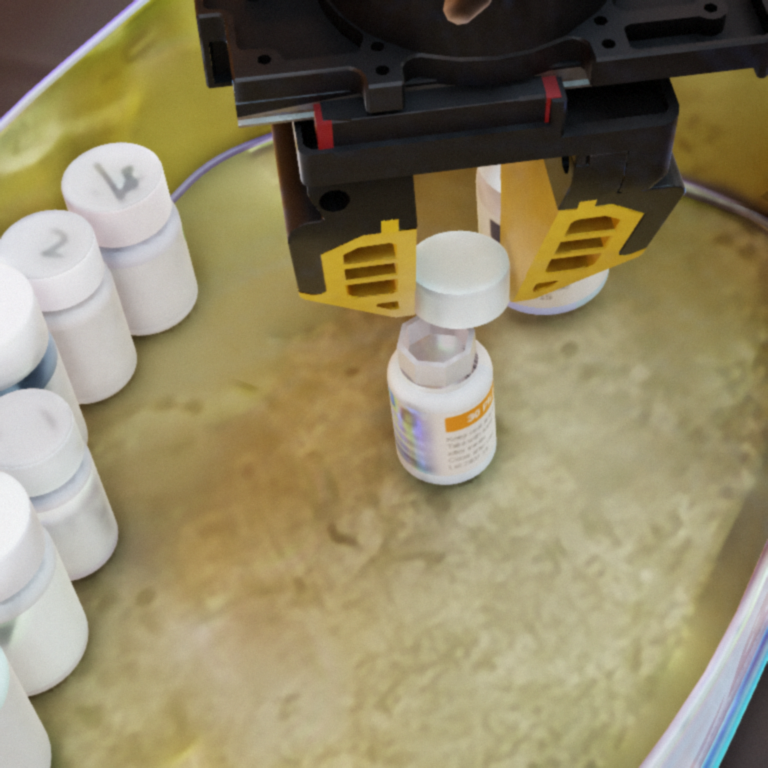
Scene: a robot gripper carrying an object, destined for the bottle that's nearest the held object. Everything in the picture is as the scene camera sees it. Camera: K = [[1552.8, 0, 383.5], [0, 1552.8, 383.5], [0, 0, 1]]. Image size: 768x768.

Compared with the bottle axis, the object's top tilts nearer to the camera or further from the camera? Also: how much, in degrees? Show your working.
Lower end at [459, 297]
10 mm back along its center line: [458, 264]
If it were straight, that would be at [456, 267]
The difference has a component of 3.7 px further from the camera
At about 3.08 px/mm, that's 3.7 / 3.08 = 1.2 mm
Its top leans asin(1.2 / 10) = 7° that way, so its lower end points nearer to the camera
Final answer: 7° further
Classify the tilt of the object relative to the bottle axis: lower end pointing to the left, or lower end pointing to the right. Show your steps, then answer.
Lower end at [459, 297]
10 mm back along its center line: [458, 264]
If it were straight, that would be at [456, 267]
The difference has a component of 1.7 px to the right
At about 4.31 px/mm, that's 1.7 / 4.31 = 0.4 mm
Its top leans asin(0.4 / 10) = 2° that way, so its lower end points to the left
Final answer: left
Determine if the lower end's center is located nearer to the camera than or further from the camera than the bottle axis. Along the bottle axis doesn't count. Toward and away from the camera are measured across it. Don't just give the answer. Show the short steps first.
Lower end at [459, 297], bottle at [436, 338]
Gap along the axis ≈ 5.1 mm
Pushed straight on, it lands at [460, 311]
Its miss has a component of 24.6 px further from the camera
Scale that way ≈ 3.11 px/mm
Offset = 24.6 / 3.11 = 7.9 mm
Final answer: further
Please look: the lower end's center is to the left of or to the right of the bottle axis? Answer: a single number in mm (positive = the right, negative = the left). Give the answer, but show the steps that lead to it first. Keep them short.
Lower end at [459, 297], bottle at [436, 338]
Gap along the axis ≈ 5.1 mm
Pushed straight on, it lands at [460, 311]
Its miss has a component of 25.7 px to the right
Scale that way ≈ 4.2 px/mm
Offset = 25.7 / 4.2 = 6.1 mm
Final answer: 6.1
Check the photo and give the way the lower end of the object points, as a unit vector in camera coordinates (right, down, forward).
[0.05, 0.73, 0.68]
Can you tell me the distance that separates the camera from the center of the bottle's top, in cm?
36.8 cm
